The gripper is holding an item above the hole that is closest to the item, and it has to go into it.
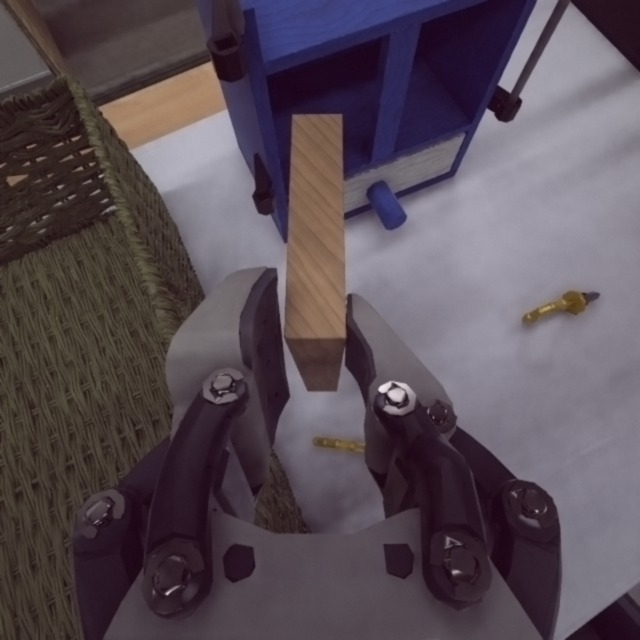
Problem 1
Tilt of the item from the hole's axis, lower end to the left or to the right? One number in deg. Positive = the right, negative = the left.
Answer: 3
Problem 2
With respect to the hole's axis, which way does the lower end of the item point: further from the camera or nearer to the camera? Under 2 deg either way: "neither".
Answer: further
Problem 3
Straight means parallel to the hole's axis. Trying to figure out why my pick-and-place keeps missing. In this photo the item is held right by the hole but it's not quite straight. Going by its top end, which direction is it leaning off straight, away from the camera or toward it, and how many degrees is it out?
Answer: Toward the camera, 7°
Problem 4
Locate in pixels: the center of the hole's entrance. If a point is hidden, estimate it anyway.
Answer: (224, 41)
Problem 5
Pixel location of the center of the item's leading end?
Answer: (239, 33)
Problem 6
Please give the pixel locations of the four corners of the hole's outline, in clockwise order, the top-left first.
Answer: (212, 38), (230, 32), (236, 45), (218, 50)
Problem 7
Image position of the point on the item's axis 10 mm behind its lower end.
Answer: (232, 7)
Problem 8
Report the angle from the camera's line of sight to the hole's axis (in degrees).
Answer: 57
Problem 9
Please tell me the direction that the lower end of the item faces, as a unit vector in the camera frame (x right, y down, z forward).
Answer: [0.03, 0.20, 0.98]
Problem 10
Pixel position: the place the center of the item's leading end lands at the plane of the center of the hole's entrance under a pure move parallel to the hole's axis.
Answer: (241, 39)
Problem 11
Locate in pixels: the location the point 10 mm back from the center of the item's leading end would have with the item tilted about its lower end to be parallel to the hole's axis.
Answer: (233, 4)
